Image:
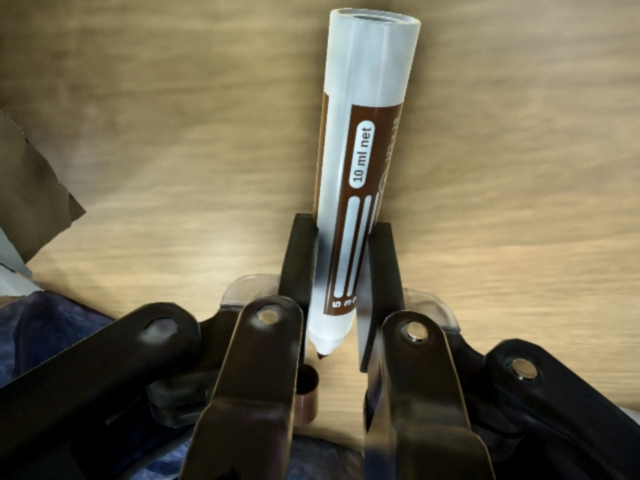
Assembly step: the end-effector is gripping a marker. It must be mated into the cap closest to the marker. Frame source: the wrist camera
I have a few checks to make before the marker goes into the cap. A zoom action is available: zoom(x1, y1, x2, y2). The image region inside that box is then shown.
zoom(230, 310, 390, 470)
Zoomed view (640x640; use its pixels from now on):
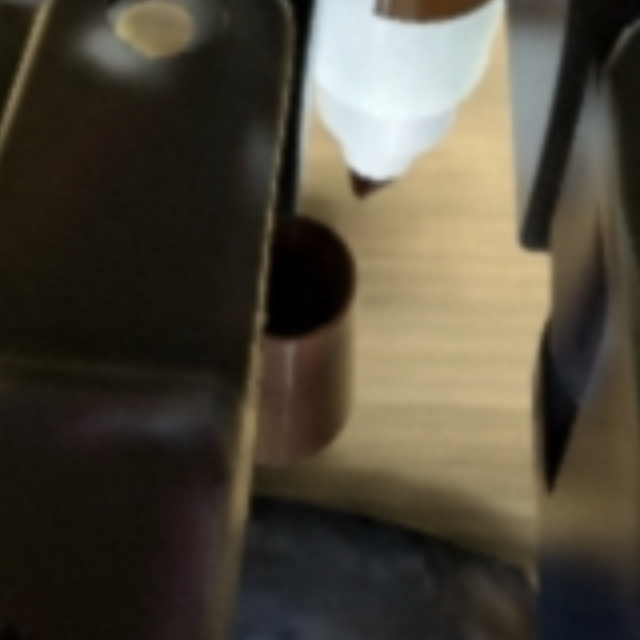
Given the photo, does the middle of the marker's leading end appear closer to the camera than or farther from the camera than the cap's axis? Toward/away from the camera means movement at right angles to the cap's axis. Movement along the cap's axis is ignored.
closer
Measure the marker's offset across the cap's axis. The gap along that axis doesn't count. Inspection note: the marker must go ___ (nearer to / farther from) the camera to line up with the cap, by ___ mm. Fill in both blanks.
Farther from, 5 mm
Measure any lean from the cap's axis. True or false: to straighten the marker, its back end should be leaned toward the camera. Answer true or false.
true
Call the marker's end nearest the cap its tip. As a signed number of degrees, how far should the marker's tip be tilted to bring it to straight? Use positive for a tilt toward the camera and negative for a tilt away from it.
-2°
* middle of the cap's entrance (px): (286,274)
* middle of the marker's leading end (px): (375,189)
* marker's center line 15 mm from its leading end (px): (391,85)
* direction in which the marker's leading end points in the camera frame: [-0.09, 0.79, 0.60]
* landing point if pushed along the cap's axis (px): (353,326)
